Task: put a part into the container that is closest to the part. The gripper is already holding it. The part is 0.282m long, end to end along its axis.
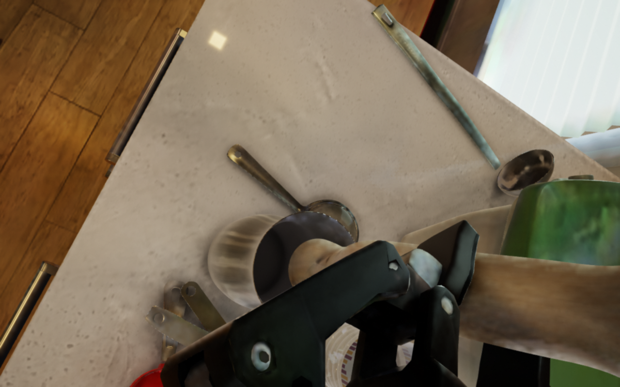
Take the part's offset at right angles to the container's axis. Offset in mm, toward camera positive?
-4.9 mm
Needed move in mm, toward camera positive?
4.9 mm
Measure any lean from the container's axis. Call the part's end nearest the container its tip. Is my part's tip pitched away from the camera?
Yes.
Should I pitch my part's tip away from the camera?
No.
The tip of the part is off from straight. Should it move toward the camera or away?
toward
